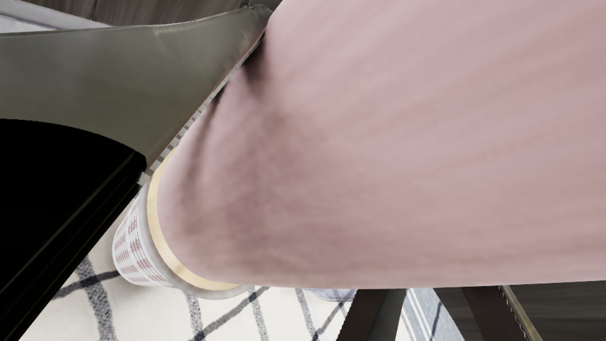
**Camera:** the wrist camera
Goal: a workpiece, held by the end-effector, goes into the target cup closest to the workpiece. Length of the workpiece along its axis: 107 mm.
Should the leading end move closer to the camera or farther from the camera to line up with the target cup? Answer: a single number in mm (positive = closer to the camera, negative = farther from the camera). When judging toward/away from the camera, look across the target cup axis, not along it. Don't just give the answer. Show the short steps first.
Leading end at [225, 200], target cup at [224, 200]
Gap along the axis ≈ 8.0 mm
Pushed straight in, it lands at [216, 205]
Its miss has a component of 9.8 px closer to the camera
Scale that way ≈ 1.91 px/mm
Offset = 9.8 / 1.91 = 5.1 mm
Answer: -5.1
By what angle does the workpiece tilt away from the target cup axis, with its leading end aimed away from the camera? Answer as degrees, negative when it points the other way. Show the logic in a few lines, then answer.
Leading end at [225, 200]
50 mm back along its center line: [311, 151]
If it were straight, that would be at [311, 151]
The difference has a component of 0.4 px farther from the camera
At about 1.76 px/mm, that's 0.4 / 1.76 = 0.2 mm
Its back end leans asin(0.2 / 50) = 0° that way
Answer: 0
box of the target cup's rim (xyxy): [147, 135, 280, 291]
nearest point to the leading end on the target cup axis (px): [234, 195]
